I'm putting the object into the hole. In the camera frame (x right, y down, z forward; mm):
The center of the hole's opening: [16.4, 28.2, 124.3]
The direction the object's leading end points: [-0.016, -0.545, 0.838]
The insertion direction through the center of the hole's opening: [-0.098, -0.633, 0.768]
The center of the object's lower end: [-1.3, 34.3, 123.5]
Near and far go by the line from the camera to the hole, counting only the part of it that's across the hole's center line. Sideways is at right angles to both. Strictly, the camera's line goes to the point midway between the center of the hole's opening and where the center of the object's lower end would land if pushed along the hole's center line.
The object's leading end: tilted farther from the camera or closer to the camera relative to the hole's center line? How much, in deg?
7 deg farther
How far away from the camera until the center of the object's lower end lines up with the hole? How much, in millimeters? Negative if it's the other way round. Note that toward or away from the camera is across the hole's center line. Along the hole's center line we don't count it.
-1.6
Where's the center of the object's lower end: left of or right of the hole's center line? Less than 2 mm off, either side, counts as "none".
Left
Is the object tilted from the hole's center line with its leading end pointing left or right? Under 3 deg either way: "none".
Right
